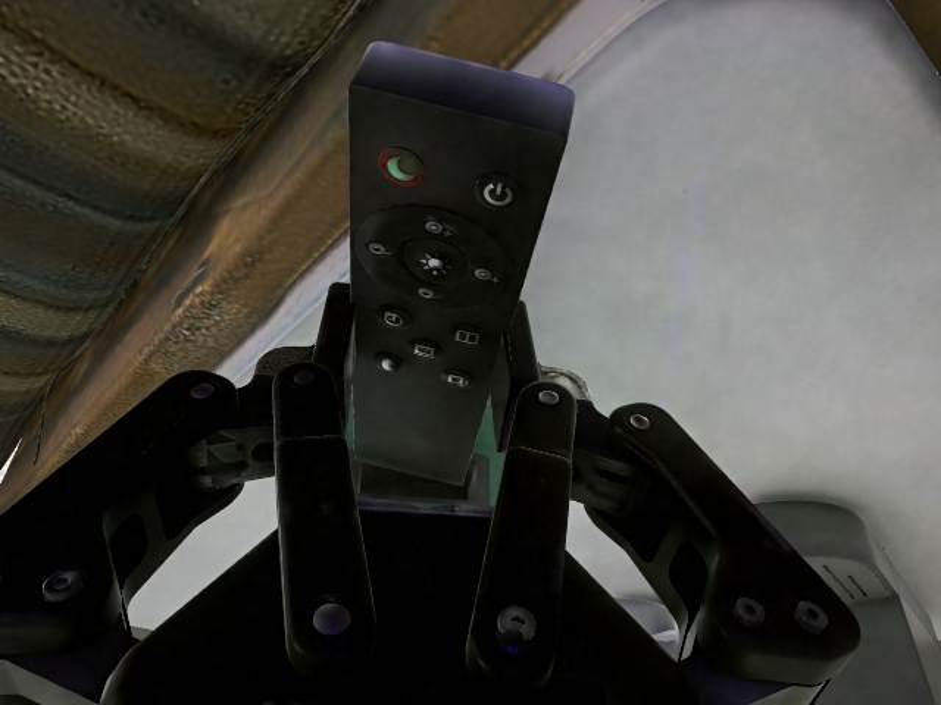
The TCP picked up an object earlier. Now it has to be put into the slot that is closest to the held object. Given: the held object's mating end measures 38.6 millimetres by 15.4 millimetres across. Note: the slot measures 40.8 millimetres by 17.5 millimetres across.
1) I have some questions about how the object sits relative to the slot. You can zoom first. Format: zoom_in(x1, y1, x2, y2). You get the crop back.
zoom_in(220, 80, 730, 590)
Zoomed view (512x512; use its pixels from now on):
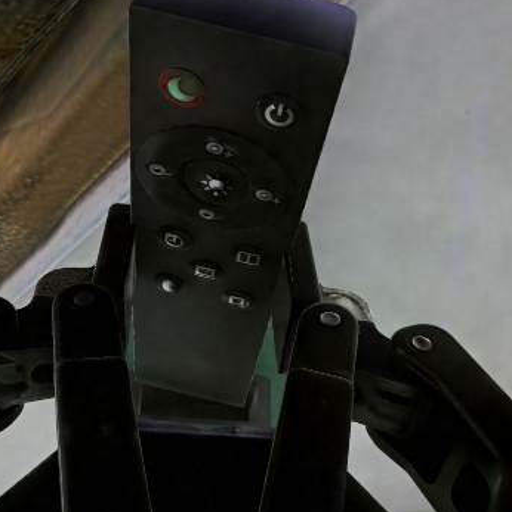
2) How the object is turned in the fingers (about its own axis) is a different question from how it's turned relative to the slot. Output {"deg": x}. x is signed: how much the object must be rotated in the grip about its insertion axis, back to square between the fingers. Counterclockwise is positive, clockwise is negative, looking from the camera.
{"deg": 11}
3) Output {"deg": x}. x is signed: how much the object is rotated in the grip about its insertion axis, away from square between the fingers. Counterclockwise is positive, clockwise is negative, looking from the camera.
{"deg": -11}
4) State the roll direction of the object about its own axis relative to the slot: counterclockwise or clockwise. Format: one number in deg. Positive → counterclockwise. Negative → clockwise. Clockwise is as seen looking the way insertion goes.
-11
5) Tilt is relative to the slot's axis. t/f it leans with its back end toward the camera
true
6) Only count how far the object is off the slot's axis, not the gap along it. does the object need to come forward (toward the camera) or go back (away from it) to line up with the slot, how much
forward, 7 mm
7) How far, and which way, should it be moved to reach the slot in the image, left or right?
3 mm right
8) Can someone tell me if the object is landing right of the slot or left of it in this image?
It's landing left of it.
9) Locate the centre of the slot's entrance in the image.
[199, 395]
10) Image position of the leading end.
[194, 376]
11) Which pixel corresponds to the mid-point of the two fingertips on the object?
[208, 237]
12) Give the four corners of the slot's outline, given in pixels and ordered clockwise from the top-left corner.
[142, 368], [258, 376], [258, 422], [137, 415]
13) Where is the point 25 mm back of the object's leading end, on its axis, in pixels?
[199, 342]
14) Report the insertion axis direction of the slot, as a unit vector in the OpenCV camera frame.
[-0.14, 0.59, 0.80]
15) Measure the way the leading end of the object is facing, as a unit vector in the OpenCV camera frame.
[-0.13, 0.55, 0.83]
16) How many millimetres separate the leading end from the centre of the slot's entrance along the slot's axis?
1 mm
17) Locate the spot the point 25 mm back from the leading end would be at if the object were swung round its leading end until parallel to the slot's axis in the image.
[199, 339]
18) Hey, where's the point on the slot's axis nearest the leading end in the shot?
[199, 393]
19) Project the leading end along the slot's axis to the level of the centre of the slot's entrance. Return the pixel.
[194, 377]
